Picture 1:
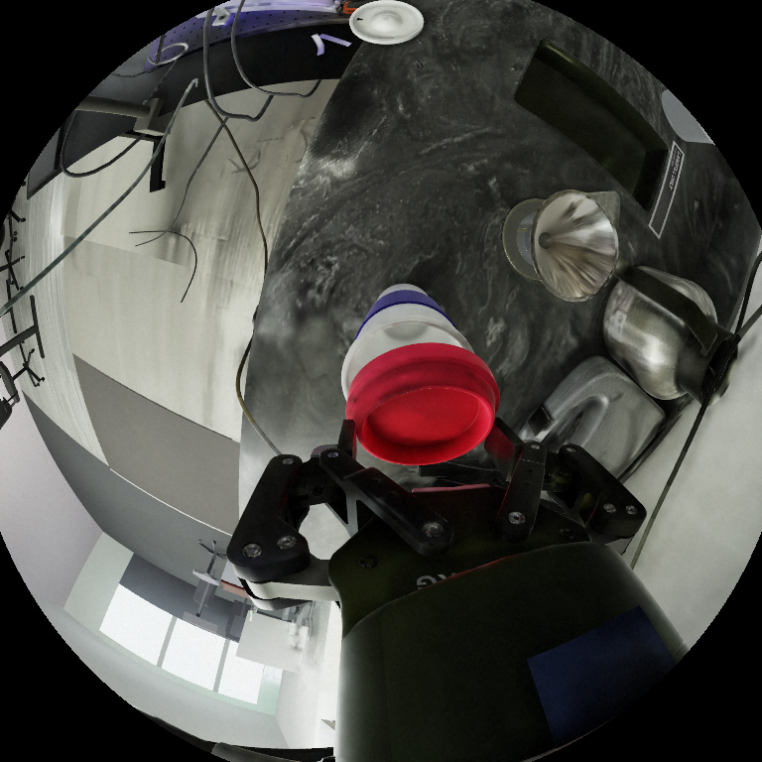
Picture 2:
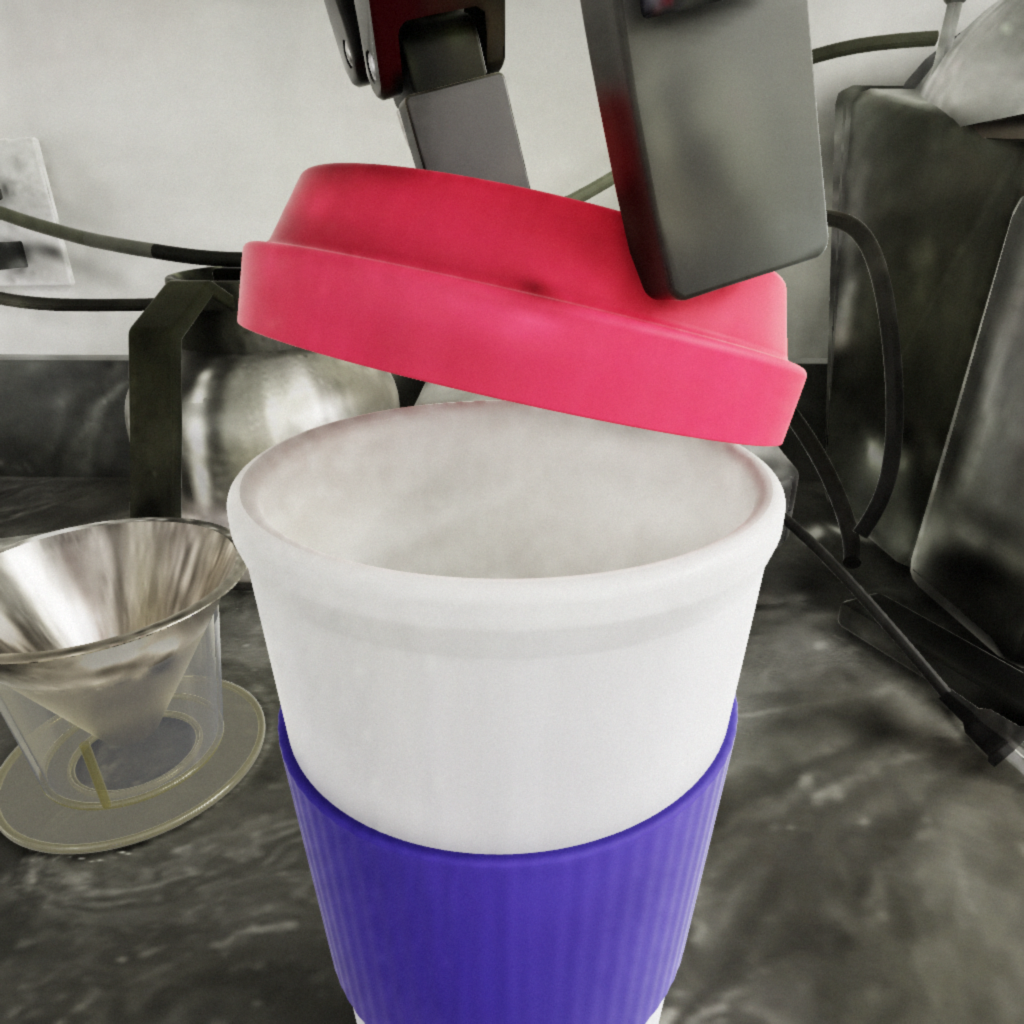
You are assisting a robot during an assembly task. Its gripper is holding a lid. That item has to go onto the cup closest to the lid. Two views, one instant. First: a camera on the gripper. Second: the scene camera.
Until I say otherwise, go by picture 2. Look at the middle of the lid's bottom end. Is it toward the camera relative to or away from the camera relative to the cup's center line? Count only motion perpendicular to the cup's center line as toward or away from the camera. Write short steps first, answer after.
Picture 2: leading end at [514, 378], cup at [506, 461]
Picture 1: leading end at [422, 401], cup at [411, 385]
Let g be the gap along the axis, d the offset away from picture 2's camera, and s the offset to the right in picture 2
s ≈ 1.4 mm
In picture 2 it looks 14.4 mm out along the axis: 0.95 g + 0.32 d = 14.4
In picture 1 it looks 5.9 mm across the axis (right is positive): 0.88 d - 0.47 s = 5.9
Solving: g = 12.6 mm, d = 7.5 mm
=> Away
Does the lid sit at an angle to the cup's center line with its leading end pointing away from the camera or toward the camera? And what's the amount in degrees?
Toward, 9°
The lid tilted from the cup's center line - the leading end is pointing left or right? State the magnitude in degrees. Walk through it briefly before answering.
Leading end at [514, 378]
20 mm back along its center line: [540, 258]
If it were straight, that would be at [515, 254]
The difference has a component of 26.3 px right
At about 6.11 px/mm, that's 26.3 / 6.11 = 4.3 mm
Its back end leans asin(4.3 / 20) = 12° that way, so its leading end points left
=> Left, 12°
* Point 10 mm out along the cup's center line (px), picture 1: [411, 393]
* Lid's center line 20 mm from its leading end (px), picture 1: [426, 428]
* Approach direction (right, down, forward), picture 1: [0.04, -0.51, 0.86]
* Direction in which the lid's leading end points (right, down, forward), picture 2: [-0.22, 0.95, 0.24]
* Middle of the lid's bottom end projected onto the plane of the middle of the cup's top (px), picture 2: [514, 448]
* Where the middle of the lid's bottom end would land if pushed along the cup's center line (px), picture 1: [420, 390]
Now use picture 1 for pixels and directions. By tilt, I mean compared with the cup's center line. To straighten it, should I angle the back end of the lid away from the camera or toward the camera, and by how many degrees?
Toward the camera, 15 degrees
